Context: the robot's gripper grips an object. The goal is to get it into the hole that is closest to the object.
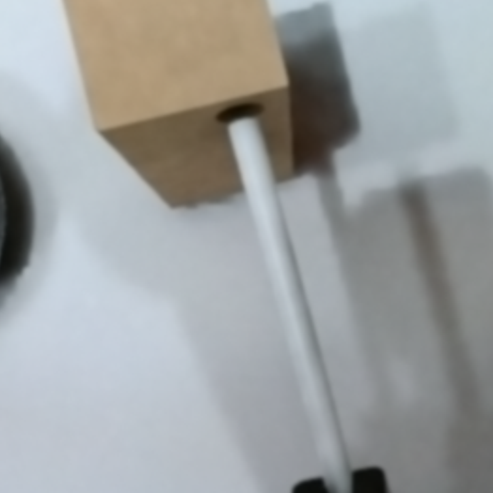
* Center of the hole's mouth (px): [240, 113]
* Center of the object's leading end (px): [243, 124]
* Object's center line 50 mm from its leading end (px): [294, 319]
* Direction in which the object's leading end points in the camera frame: [-0.25, -0.97, 0.00]
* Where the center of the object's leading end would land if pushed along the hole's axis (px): [241, 117]
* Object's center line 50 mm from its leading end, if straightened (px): [292, 320]

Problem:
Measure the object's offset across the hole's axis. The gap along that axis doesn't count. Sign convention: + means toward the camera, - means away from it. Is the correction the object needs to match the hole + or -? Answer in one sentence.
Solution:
The correction is +.

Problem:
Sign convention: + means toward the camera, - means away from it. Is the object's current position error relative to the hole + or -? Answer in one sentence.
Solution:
The error is -.

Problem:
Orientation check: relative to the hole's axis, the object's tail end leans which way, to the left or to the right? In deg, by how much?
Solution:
Right, 0.6 deg

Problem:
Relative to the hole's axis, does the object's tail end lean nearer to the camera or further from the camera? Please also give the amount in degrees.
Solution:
Further, 0.6 deg
